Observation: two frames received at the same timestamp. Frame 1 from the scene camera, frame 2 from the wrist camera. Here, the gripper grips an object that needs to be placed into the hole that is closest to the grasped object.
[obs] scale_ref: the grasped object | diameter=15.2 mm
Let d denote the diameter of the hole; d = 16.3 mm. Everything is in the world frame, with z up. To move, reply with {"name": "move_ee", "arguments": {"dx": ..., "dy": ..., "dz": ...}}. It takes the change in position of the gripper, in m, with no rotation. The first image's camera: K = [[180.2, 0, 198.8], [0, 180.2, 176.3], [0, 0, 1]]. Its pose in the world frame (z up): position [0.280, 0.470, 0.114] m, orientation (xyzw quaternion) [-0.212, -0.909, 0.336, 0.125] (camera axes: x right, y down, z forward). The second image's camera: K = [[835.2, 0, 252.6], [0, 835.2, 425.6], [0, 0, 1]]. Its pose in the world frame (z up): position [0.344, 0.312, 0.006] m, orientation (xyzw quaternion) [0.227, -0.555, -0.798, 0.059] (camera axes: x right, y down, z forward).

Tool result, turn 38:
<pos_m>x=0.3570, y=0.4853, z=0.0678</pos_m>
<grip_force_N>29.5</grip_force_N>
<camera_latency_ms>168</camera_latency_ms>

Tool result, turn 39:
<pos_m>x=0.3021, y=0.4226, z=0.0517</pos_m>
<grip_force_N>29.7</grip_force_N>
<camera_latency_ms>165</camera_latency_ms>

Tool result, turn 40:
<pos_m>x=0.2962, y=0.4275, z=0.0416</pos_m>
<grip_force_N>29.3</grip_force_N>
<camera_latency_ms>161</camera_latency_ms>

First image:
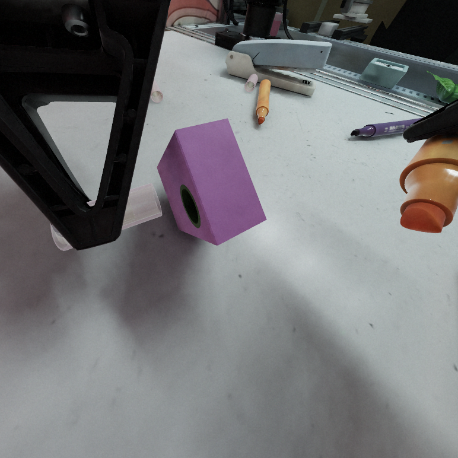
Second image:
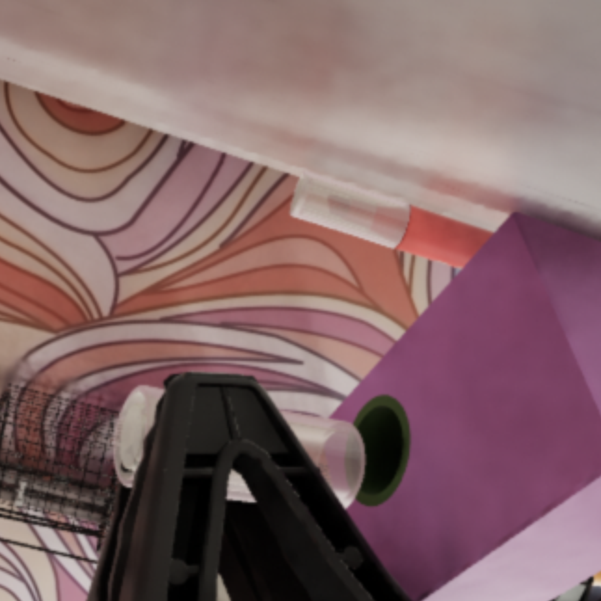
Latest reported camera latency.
161 ms
